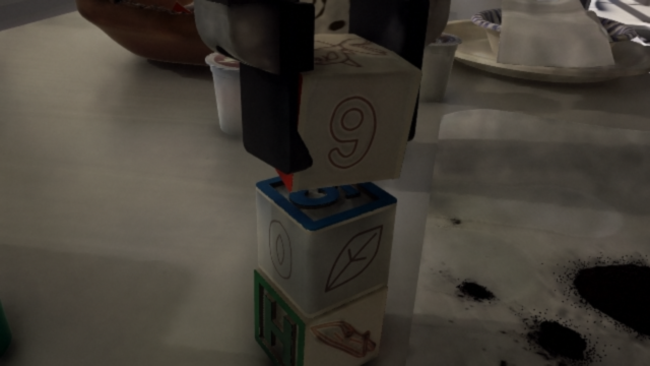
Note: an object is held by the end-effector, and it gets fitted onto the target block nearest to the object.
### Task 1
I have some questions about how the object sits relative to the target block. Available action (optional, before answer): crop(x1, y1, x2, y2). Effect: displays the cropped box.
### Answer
crop(120, 0, 460, 340)
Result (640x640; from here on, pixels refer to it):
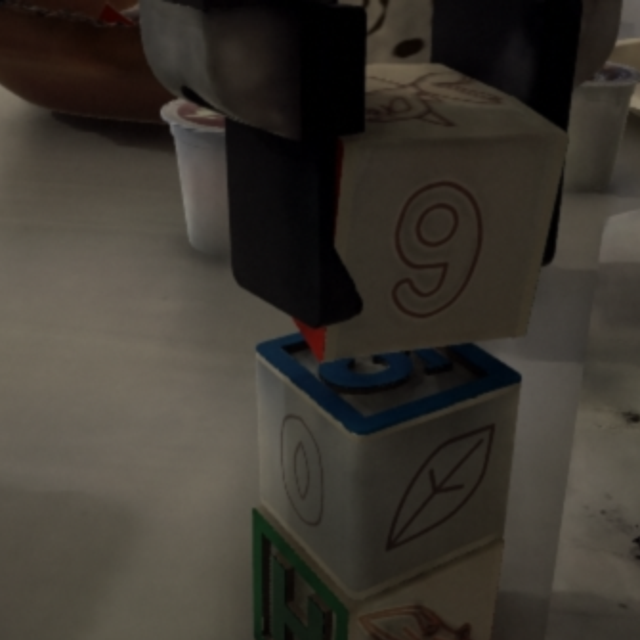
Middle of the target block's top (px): (386, 359)
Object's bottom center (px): (384, 298)

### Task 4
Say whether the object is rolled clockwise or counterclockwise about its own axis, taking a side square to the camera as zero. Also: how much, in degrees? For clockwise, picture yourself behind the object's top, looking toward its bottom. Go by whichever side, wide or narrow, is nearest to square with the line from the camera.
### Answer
26° counterclockwise
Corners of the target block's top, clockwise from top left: (250, 343), (410, 300), (527, 376), (356, 435)
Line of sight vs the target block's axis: 61°
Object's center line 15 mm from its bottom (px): (397, 202)

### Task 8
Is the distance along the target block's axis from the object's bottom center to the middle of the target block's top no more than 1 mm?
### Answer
No
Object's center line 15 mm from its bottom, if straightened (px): (389, 199)
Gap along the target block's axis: 10.2 mm

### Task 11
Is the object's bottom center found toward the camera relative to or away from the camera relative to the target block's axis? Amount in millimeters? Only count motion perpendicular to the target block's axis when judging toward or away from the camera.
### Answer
0.4 mm toward
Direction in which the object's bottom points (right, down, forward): [-0.11, 0.85, 0.52]
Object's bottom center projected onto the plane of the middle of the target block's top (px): (382, 360)

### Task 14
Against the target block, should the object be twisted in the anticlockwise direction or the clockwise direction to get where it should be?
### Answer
anticlockwise

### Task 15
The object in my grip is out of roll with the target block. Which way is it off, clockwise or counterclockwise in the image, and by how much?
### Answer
Clockwise, by 12°.

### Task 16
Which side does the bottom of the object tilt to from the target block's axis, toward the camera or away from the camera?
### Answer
Away

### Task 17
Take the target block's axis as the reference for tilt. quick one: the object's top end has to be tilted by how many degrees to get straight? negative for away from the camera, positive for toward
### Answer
-3°
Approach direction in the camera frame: [-0.04, 0.88, 0.47]

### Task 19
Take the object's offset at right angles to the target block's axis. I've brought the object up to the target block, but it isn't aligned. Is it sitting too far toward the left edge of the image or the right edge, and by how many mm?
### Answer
The left edge, 0.7 mm
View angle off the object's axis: 61°

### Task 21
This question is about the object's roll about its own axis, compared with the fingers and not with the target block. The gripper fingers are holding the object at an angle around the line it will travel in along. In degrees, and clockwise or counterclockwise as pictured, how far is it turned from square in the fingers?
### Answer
15 degrees, clockwise

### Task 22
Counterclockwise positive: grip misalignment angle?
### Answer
-15°
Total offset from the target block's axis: 0.8 mm
